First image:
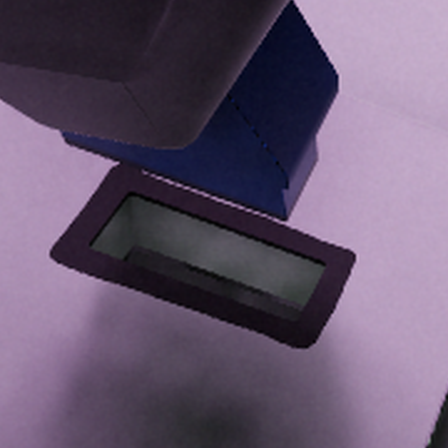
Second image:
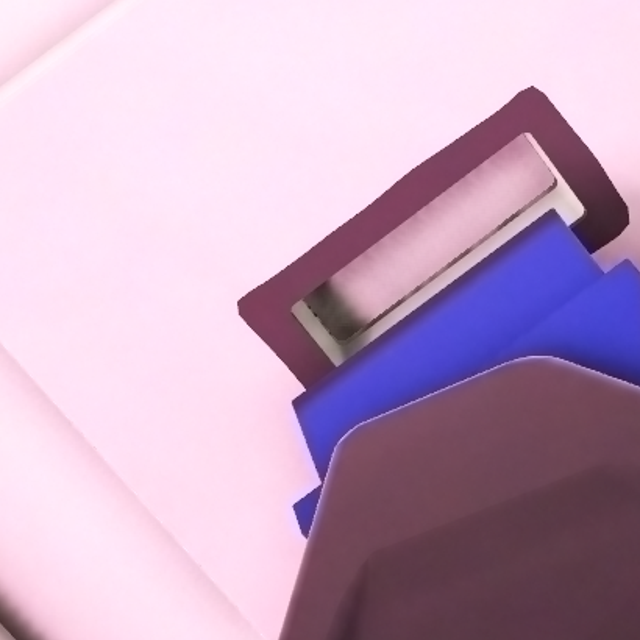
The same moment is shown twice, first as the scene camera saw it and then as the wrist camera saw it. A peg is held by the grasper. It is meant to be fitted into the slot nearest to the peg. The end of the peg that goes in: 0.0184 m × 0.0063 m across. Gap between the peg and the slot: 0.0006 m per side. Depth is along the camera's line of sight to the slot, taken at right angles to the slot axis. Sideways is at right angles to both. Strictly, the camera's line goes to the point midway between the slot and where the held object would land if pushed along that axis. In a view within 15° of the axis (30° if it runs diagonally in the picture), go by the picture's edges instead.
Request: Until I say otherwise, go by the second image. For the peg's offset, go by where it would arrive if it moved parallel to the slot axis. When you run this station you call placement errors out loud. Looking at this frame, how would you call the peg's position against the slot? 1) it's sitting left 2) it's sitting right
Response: 1
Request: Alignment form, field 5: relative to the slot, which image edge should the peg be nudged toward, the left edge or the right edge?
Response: Right edge
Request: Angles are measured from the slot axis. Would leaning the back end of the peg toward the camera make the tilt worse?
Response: No
